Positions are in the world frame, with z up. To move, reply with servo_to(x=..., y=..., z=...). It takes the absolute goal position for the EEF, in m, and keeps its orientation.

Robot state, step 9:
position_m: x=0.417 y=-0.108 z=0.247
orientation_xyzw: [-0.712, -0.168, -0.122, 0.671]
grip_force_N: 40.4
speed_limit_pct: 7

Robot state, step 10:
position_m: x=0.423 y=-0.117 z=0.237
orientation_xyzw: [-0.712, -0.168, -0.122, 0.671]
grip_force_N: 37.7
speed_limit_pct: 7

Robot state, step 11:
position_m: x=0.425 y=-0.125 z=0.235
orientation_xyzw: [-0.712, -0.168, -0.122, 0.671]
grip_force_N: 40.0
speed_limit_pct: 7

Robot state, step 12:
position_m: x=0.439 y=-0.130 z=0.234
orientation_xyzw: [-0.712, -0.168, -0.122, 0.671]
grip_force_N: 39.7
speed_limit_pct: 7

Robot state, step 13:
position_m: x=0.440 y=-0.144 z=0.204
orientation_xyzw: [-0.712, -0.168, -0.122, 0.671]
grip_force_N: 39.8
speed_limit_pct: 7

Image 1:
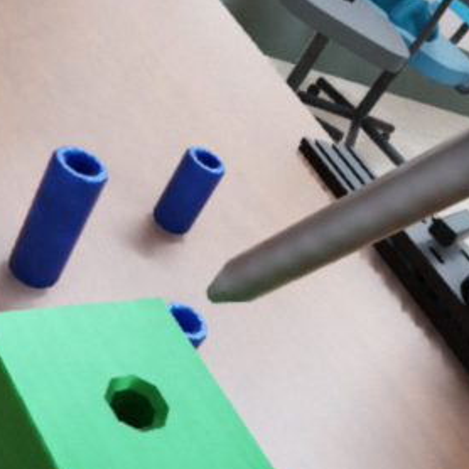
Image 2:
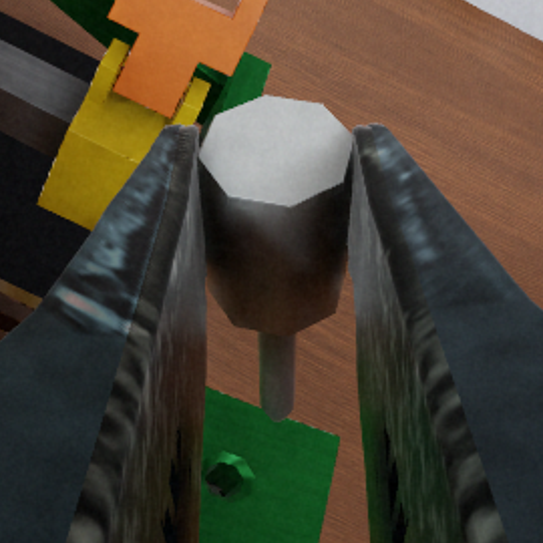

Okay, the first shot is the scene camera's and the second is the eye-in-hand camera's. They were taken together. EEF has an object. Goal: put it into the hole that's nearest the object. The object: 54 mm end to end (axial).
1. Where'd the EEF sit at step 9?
x=0.417 y=-0.108 z=0.247
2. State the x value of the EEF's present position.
0.440 m
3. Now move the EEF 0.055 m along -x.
servo_to(x=0.385, y=-0.144, z=0.204)
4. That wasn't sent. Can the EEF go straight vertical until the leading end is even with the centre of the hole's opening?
servo_to(x=0.440, y=-0.144, z=0.185)
